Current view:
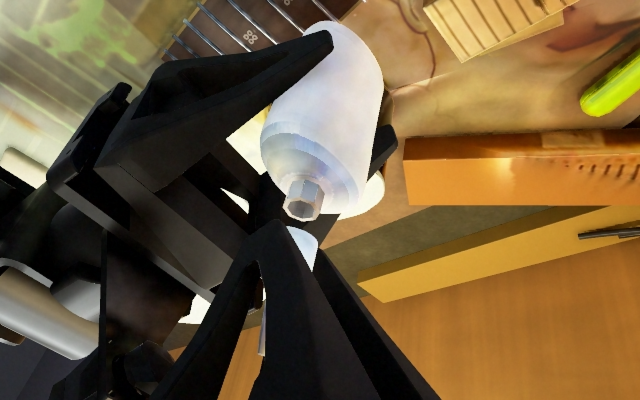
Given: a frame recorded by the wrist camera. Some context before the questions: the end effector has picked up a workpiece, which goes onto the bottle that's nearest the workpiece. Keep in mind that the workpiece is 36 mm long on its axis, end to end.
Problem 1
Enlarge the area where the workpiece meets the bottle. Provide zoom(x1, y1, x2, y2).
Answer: zoom(190, 120, 410, 340)
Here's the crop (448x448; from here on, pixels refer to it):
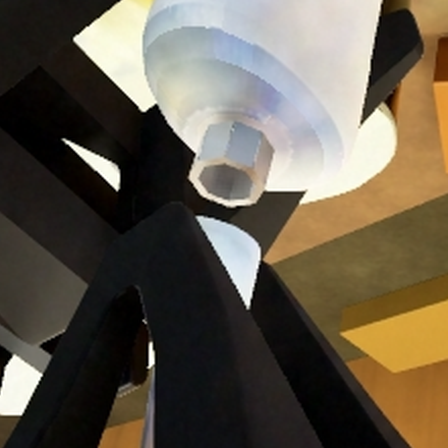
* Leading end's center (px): (207, 243)
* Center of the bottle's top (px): (226, 183)
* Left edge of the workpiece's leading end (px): (155, 229)
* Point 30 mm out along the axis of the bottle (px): (176, 348)
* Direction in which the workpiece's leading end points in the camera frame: [0.20, -0.82, 0.53]
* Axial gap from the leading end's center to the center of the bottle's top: 11.6 mm

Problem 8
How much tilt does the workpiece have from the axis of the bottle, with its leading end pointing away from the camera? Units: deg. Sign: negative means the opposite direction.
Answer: -7
